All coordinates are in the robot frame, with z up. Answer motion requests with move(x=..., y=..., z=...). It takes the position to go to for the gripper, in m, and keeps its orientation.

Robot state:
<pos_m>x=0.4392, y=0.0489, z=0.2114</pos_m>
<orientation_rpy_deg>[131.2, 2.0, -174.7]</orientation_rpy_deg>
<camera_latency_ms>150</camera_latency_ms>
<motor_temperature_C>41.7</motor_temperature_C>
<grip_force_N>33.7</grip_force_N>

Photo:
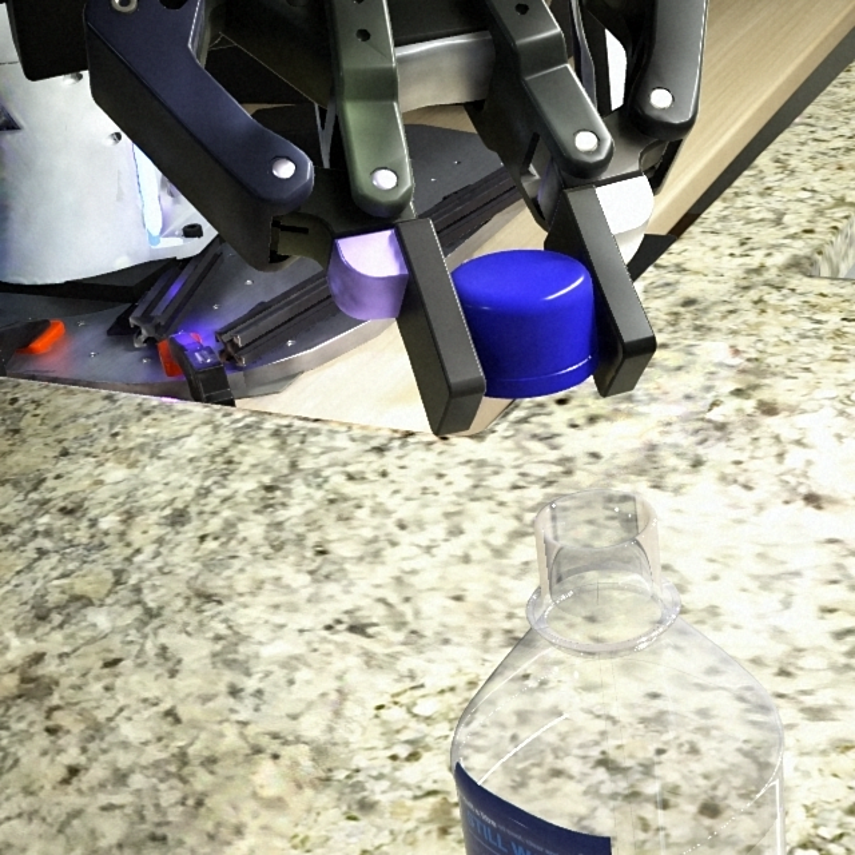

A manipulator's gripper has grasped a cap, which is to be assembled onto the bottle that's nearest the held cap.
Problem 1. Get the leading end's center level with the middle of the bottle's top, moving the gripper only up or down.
move(x=0.4392, y=0.0489, z=0.1758)
